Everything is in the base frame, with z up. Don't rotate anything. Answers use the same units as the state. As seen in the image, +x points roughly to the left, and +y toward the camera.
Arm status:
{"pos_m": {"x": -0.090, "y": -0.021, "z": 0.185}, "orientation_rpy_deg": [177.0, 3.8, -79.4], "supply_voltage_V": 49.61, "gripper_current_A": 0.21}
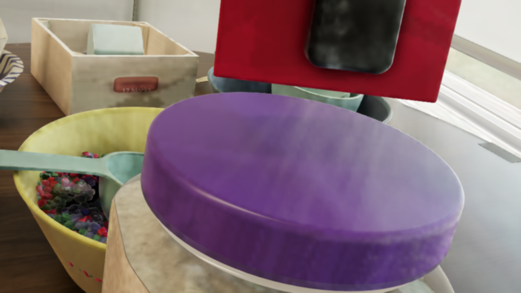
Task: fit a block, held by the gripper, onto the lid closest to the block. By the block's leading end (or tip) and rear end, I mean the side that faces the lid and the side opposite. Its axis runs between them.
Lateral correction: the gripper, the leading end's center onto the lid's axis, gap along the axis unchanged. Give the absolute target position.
{"x": -0.092, "y": -0.022, "z": 0.185}

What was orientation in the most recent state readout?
[177.0, 3.8, -79.4]
